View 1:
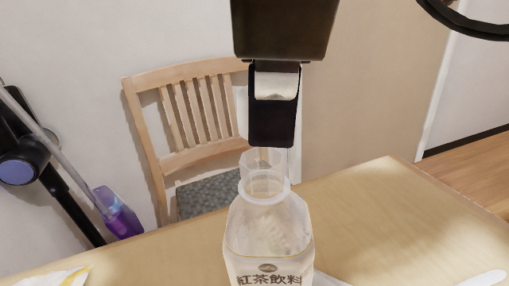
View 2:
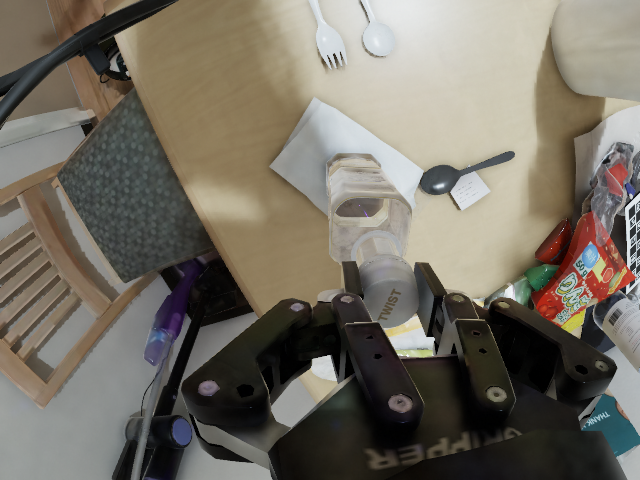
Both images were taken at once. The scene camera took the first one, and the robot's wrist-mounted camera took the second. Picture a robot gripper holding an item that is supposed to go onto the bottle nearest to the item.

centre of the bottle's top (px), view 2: [381, 271]
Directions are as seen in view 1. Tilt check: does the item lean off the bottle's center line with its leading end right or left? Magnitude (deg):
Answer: right, 1°
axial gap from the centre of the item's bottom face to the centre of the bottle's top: 17.9 mm
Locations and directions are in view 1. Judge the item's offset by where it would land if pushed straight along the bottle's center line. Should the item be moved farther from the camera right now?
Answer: No
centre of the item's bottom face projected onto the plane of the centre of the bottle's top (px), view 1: [269, 155]
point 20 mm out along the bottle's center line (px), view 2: [386, 290]
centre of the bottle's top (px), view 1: [261, 157]
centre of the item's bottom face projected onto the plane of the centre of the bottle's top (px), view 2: [378, 264]
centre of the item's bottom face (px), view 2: [383, 280]
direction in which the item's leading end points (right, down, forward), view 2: [0.03, -0.44, 0.90]
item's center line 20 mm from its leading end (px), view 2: [389, 304]
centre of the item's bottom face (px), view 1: [267, 128]
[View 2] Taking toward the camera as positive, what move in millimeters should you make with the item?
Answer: -4.9 mm
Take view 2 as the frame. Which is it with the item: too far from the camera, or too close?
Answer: Too close to the camera, 4.9 mm.
